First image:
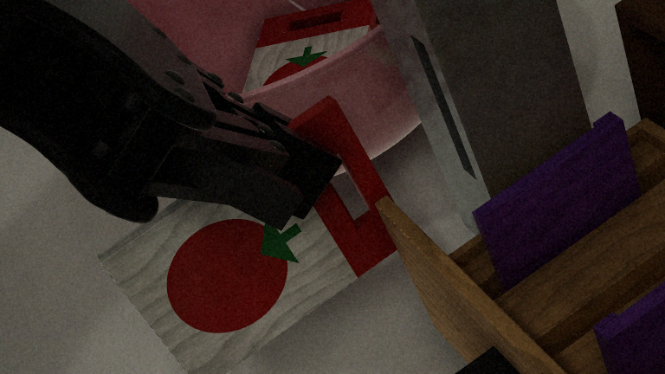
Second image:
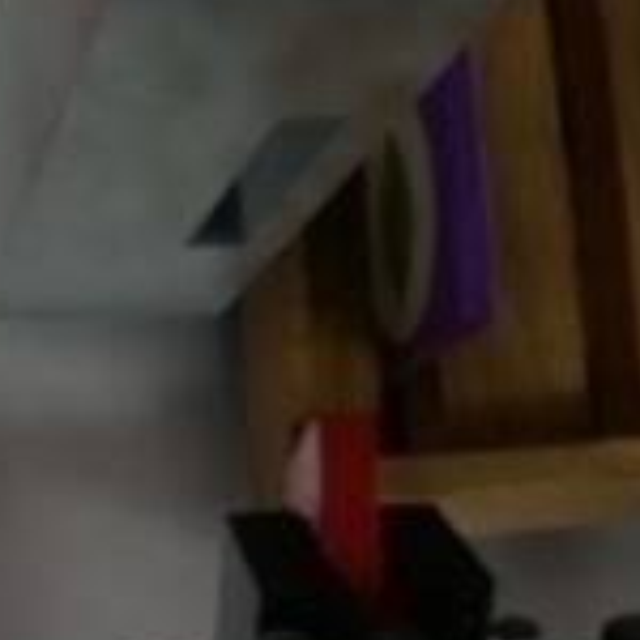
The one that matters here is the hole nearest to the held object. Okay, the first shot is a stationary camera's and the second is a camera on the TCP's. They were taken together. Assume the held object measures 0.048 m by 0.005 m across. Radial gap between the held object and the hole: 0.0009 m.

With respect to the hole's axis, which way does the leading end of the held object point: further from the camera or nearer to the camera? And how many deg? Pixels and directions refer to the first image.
Nearer, 1°

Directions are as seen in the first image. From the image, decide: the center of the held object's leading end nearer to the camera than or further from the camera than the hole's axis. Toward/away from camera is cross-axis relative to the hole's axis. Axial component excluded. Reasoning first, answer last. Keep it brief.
The first image: leading end at (373,168), hole at (445,110)
The second image: leading end at (324,442), hole at (258,188)
Let g be the gap along the axis, d the offset away from the first image's camera, and s the offset downward in the first image
s ≈ 2.0 mm
In the first image it looks 23.9 mm out along the axis: 0.96 g + 0.27 d = 23.9
In the second image it looks 4.9 mm across the axis (right is positive): -0.89 d + 0.46 s = 4.9
Solving: g = 26.2 mm, d = -4.5 mm
Answer: Nearer

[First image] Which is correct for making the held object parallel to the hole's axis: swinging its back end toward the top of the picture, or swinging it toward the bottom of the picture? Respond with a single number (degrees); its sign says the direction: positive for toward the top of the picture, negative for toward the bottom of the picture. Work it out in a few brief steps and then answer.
Leading end at (373,168)
50 mm back along its center line: (215,279)
If it were straight, that would be at (214,277)
The difference has a component of 3.3 px toward the bottom of the picture
At about 3.91 px/mm, that's 3.3 / 3.91 = 0.8 mm
Its back end leans asin(0.8 / 50) = 1° that way, so its leading end points toward the top of the picture
Answer: +1

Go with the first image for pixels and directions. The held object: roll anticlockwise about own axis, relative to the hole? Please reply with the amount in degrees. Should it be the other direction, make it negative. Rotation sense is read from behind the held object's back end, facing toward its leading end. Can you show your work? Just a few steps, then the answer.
Across its leading end, its midline runs from (332,96) to (410,234)
Matched to the hole, that would run from (339,102) to (404,227)
So it's rolled about 9° anticlockwise
Answer: +9

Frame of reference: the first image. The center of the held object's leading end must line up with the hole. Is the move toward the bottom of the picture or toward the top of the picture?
Up

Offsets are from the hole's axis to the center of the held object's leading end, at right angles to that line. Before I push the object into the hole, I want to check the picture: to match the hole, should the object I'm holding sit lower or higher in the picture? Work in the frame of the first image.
higher
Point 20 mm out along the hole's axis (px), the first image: (385,151)
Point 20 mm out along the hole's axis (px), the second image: (270,386)
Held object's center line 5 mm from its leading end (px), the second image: (326,493)
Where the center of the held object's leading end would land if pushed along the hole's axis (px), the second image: (307,183)
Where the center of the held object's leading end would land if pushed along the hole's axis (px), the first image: (453,114)

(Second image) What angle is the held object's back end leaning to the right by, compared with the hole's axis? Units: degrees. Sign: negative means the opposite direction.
-1

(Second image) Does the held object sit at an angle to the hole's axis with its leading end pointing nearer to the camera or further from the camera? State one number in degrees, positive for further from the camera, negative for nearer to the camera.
-1

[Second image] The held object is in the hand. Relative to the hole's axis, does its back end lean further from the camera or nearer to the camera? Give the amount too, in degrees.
Further, 1°
